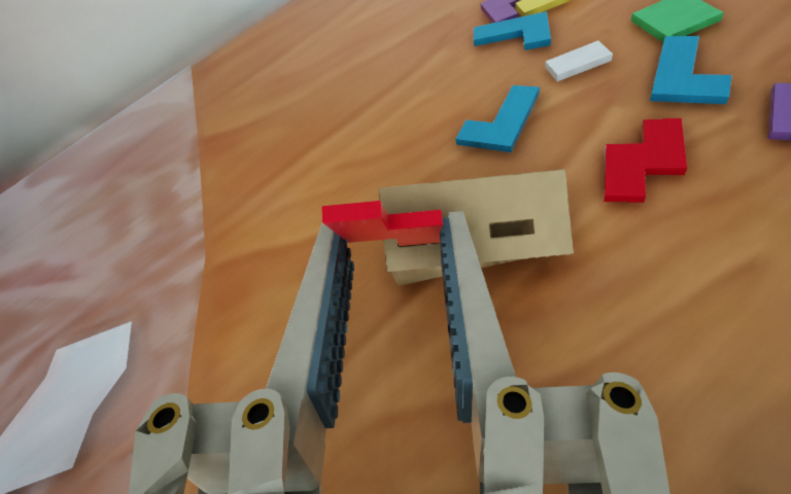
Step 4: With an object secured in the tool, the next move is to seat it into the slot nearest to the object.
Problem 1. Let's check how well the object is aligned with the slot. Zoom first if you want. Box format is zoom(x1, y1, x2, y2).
zoom(370, 170, 480, 280)
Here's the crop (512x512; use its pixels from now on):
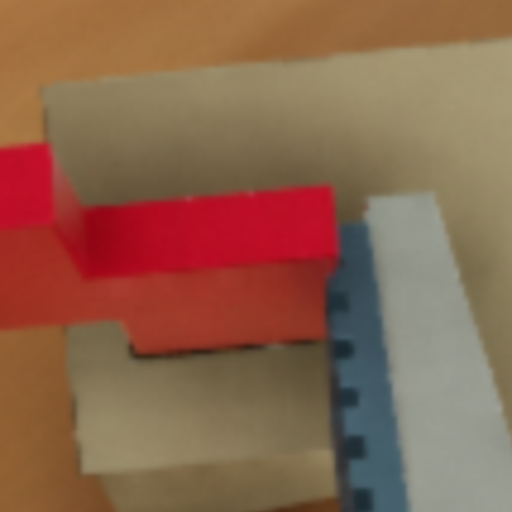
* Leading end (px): [232, 317]
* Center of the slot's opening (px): [229, 316]
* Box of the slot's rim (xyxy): [123, 270, 335, 362]
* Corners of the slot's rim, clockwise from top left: [123, 291], [328, 270], [335, 341], [130, 362]
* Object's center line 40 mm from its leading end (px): [202, 190]
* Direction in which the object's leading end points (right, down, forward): [0.10, 0.15, 0.98]
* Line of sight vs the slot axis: 3°
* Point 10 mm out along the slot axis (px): [236, 314]
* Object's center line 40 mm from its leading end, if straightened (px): [270, 306]
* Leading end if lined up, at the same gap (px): [231, 315]
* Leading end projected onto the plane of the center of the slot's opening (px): [230, 317]

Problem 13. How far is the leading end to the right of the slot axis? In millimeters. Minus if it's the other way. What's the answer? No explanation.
+0.1

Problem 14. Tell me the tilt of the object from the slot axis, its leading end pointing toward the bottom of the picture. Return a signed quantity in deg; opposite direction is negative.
+9

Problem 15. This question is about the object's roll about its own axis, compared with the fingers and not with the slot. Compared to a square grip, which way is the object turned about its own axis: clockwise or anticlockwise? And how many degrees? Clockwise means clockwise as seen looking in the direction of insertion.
0°

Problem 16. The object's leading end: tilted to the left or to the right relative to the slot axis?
Right

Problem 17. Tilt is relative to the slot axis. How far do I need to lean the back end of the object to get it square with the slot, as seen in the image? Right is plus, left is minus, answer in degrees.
5°
